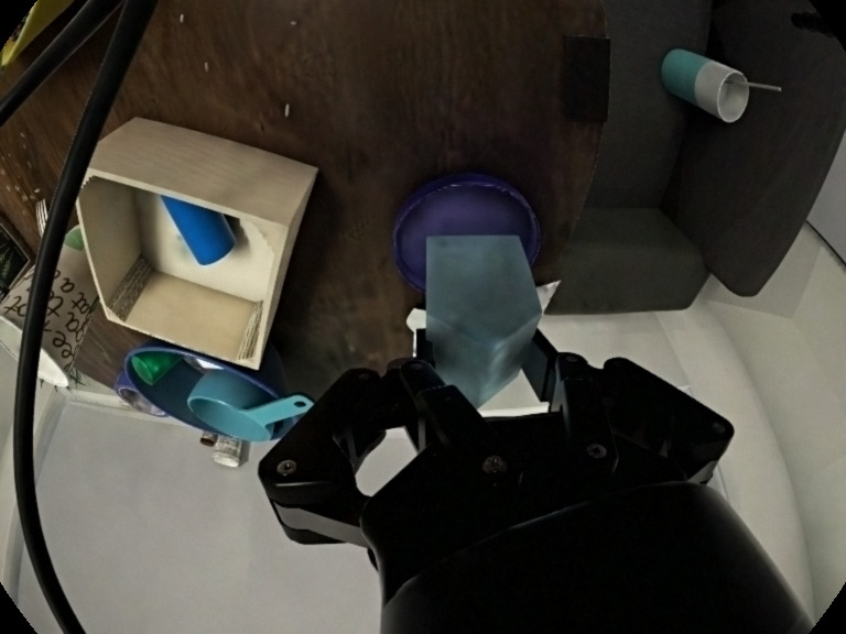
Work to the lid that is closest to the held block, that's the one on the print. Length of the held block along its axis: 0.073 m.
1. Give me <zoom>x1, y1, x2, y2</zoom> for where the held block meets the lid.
<zoom>300, 80, 670, 450</zoom>
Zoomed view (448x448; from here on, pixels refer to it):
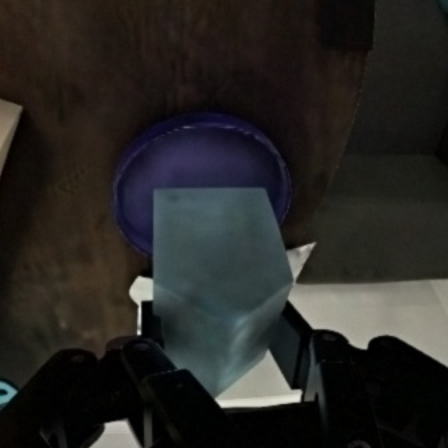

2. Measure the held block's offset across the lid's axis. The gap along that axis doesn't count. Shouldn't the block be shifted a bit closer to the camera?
No

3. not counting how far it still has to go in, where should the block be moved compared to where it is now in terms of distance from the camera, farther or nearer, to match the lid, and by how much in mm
farther, 4.8 mm

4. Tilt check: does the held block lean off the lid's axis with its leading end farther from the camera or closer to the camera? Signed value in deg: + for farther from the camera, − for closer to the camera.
0

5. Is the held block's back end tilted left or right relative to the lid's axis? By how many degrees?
0°
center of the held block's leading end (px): [205, 230]
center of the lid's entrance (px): [203, 205]
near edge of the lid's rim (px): [187, 128]
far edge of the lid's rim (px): [214, 264]
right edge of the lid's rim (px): [289, 190]
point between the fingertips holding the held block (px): [213, 318]
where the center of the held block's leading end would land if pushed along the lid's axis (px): [199, 198]
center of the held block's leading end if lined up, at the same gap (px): [209, 237]
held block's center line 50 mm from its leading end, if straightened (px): [220, 317]
